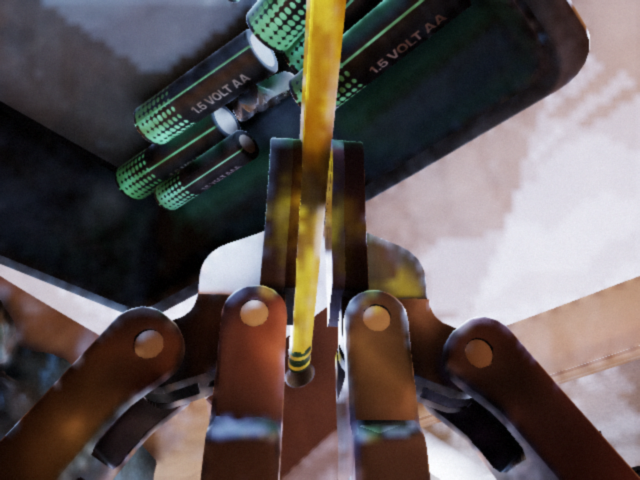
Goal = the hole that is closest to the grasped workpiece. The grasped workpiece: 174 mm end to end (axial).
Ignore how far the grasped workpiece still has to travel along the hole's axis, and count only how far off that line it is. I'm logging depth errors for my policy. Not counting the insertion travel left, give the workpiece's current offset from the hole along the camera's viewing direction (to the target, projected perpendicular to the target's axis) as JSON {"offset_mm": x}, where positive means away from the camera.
{"offset_mm": -2}
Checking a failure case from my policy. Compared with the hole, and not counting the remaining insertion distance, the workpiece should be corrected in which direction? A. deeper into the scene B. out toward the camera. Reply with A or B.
A
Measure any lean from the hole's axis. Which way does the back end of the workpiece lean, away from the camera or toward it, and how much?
Toward the camera, 3 degrees.
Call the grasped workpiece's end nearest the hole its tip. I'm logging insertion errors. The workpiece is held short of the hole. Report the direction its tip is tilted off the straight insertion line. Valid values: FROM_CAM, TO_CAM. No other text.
FROM_CAM
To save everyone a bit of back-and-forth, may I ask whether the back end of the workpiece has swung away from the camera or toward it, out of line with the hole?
Toward
